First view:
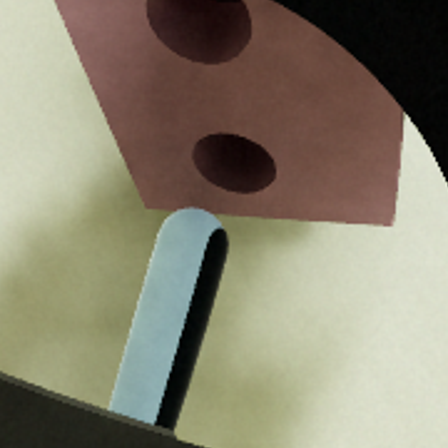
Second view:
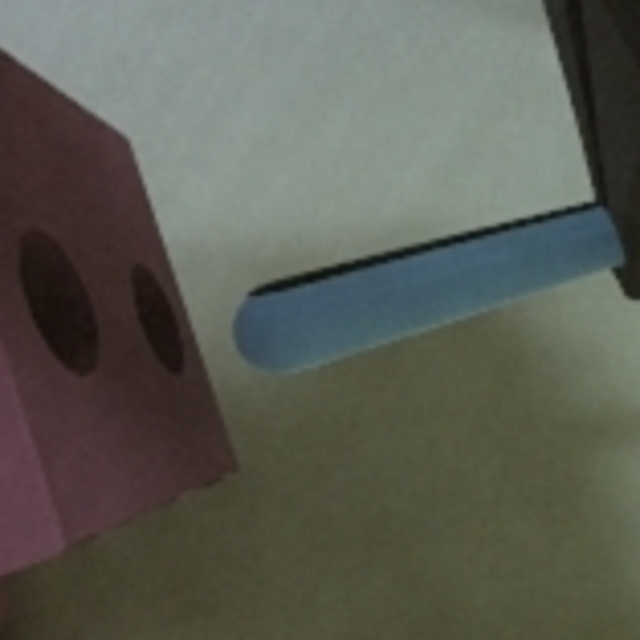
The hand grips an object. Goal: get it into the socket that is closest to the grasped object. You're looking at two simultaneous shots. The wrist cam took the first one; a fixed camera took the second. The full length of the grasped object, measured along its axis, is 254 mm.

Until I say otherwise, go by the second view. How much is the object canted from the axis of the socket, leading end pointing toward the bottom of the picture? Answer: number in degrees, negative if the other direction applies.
-4.8
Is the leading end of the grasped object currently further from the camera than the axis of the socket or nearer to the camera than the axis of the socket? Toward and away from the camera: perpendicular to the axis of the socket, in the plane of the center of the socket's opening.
further
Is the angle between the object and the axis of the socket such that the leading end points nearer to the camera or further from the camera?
nearer
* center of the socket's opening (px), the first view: (233, 164)
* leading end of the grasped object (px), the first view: (201, 213)
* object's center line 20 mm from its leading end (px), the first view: (172, 309)
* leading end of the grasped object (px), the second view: (234, 341)
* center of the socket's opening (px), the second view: (158, 318)
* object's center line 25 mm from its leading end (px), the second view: (407, 294)
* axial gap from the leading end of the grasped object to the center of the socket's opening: 8 mm
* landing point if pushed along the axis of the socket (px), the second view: (183, 360)
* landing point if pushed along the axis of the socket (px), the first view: (210, 182)
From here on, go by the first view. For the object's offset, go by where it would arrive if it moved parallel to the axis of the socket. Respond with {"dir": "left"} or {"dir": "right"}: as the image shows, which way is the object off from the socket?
{"dir": "left"}
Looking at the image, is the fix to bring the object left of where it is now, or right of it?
The fix is to bring it right.
